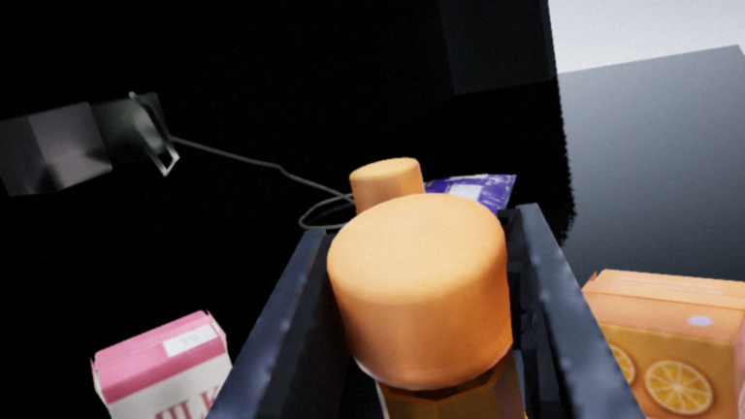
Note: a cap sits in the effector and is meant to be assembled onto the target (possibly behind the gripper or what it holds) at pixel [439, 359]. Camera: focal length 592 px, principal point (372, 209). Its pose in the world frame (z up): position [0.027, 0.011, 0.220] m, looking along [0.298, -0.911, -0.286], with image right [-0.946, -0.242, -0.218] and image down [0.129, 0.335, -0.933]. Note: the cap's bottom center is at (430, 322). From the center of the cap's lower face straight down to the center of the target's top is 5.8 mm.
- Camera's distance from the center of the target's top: 11.0 cm
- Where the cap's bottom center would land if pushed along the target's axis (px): (436, 349)

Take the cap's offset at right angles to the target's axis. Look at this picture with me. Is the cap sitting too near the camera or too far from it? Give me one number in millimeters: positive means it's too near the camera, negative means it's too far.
-3.6 mm

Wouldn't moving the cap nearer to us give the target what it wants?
Yes
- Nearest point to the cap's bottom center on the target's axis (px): (433, 331)
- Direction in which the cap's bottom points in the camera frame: [0.22, 0.83, 0.52]

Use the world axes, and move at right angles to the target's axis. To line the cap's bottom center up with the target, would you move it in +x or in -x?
-x

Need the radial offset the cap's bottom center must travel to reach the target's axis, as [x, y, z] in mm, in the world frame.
[-1.1, 3.4, 0.0]

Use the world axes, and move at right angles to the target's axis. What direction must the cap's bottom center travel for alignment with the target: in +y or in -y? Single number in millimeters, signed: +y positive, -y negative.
3.4
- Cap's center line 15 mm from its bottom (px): (416, 257)

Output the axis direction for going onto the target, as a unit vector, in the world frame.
[0.00, 0.00, -1.00]

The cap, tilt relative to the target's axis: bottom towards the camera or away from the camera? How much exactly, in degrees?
Away, 14 deg

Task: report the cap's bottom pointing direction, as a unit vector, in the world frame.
[0.06, -0.24, -0.97]
